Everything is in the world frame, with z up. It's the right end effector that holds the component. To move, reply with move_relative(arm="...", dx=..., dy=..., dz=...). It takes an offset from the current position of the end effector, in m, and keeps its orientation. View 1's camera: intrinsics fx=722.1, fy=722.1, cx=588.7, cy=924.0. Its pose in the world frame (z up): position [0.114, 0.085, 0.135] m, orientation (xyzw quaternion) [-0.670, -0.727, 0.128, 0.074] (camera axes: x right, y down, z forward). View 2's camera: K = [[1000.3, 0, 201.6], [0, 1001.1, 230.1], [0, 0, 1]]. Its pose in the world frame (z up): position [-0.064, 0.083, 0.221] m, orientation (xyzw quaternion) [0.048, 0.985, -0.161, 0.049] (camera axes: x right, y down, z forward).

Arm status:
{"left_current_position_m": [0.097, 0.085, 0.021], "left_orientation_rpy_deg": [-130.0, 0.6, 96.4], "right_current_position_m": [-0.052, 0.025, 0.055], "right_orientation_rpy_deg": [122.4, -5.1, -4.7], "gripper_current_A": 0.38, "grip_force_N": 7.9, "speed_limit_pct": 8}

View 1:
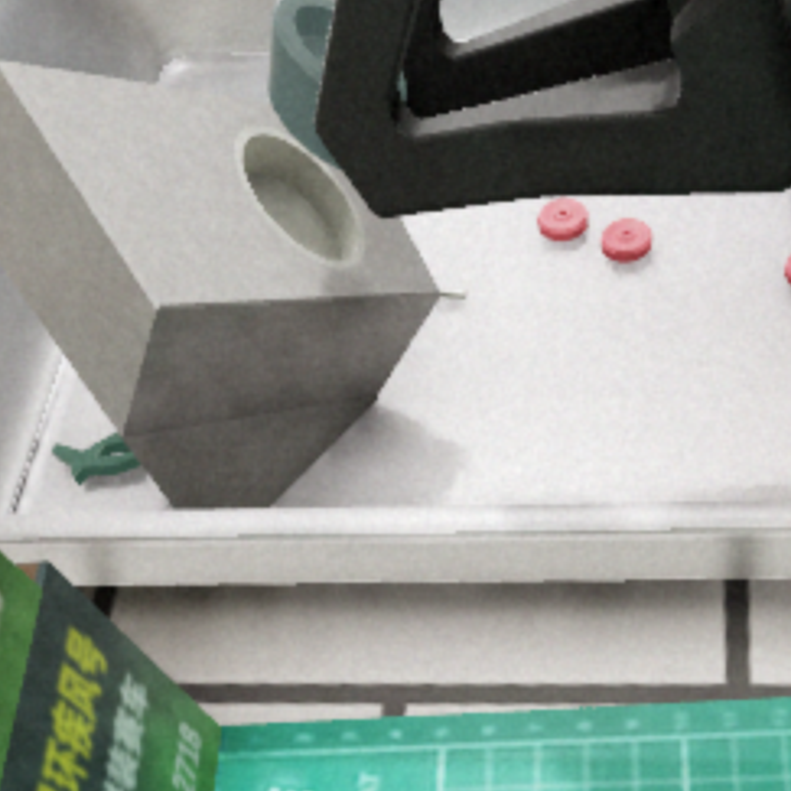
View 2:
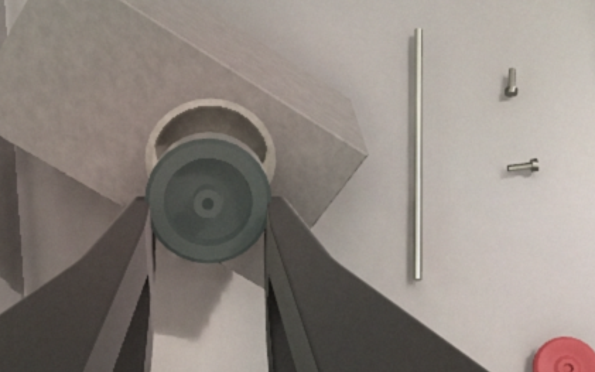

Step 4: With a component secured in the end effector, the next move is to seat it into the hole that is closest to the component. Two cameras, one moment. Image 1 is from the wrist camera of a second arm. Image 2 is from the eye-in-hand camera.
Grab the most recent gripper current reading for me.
0.38 A
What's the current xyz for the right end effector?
[-0.052, 0.025, 0.055]
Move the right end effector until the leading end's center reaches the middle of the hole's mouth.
move_relative(arm="right", dx=0.000, dy=-0.010, dz=-0.010)
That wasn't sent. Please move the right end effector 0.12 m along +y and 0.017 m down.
move_relative(arm="right", dx=0.000, dy=0.120, dz=-0.017)
